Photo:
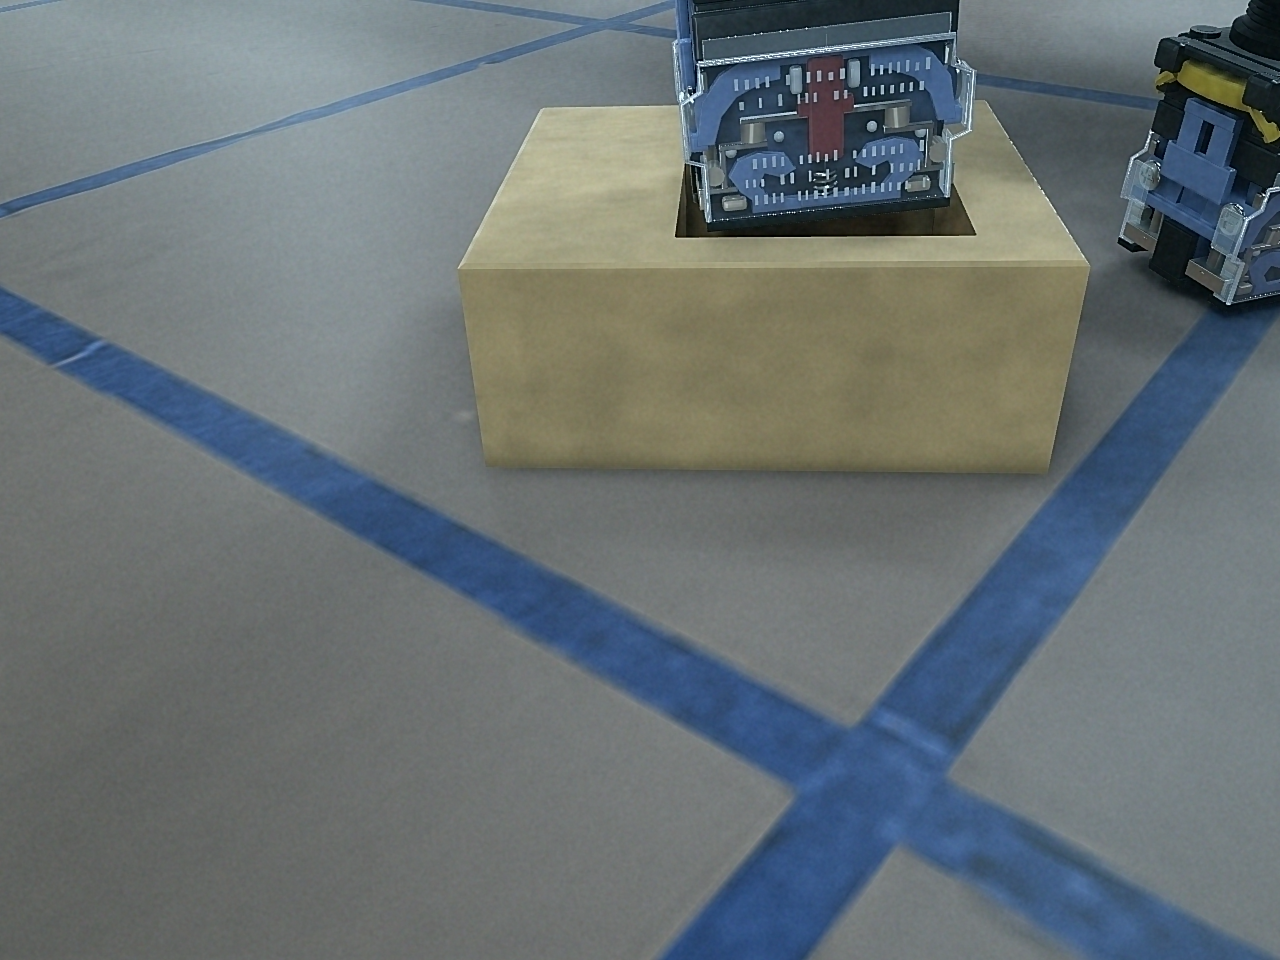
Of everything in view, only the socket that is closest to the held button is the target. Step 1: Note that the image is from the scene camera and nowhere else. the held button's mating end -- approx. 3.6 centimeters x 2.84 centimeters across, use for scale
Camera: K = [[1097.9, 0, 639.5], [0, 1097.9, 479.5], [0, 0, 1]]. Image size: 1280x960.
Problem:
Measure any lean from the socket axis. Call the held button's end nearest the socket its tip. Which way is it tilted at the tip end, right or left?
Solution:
right

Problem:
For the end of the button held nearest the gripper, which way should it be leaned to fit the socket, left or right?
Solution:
right

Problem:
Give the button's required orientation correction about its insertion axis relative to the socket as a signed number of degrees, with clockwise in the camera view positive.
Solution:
4.8°

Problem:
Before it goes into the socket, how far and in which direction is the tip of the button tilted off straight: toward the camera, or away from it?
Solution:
2.3° away from the camera

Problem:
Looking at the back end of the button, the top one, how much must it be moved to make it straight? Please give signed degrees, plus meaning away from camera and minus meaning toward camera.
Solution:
+2.3°

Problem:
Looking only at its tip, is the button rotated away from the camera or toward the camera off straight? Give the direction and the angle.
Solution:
Away from the camera, 2.3°

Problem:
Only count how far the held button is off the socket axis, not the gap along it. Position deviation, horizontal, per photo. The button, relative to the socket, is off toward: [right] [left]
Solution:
Left
